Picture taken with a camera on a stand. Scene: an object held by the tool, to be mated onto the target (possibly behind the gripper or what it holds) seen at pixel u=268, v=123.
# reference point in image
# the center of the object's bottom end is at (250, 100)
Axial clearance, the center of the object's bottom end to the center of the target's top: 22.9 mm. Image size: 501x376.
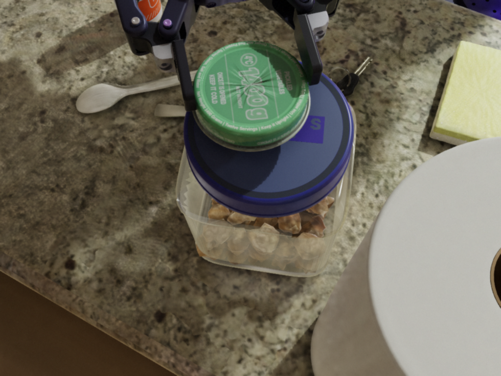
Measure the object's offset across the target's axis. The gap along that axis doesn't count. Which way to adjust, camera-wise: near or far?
Near.
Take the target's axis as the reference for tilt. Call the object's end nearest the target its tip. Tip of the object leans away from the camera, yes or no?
No
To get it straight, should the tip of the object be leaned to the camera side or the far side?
Lean it 2.1° to the far side.
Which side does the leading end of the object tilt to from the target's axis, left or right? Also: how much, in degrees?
left, 1.0°
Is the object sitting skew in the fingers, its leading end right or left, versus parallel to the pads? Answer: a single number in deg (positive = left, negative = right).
0.8
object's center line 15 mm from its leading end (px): (250, 85)
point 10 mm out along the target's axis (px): (268, 116)
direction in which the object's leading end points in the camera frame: [0.01, 0.43, 0.90]
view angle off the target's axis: 30.6°
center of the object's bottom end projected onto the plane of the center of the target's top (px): (251, 119)
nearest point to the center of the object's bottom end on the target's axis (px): (268, 105)
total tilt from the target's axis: 2.3°
